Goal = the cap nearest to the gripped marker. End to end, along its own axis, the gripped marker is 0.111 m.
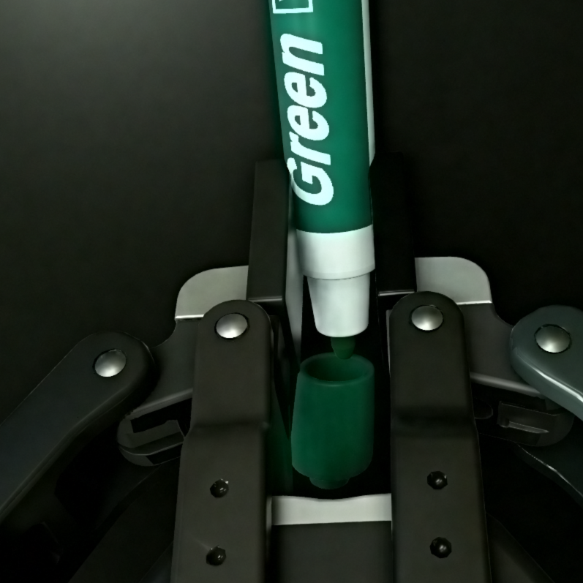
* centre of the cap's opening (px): (336, 367)
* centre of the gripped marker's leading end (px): (344, 356)
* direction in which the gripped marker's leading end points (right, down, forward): [0.07, 0.93, 0.37]
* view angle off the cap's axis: 64°
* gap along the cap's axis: 1.7 mm
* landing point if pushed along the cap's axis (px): (344, 364)
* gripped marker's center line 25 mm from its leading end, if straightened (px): (344, 245)
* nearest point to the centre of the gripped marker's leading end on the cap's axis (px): (336, 360)
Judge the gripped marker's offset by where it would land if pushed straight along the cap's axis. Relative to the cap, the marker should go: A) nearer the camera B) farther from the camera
A
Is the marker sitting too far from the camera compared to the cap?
Yes
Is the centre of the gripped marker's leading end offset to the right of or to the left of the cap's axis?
right
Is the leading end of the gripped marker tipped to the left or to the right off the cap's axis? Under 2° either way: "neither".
right
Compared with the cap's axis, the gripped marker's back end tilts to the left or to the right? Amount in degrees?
4° left
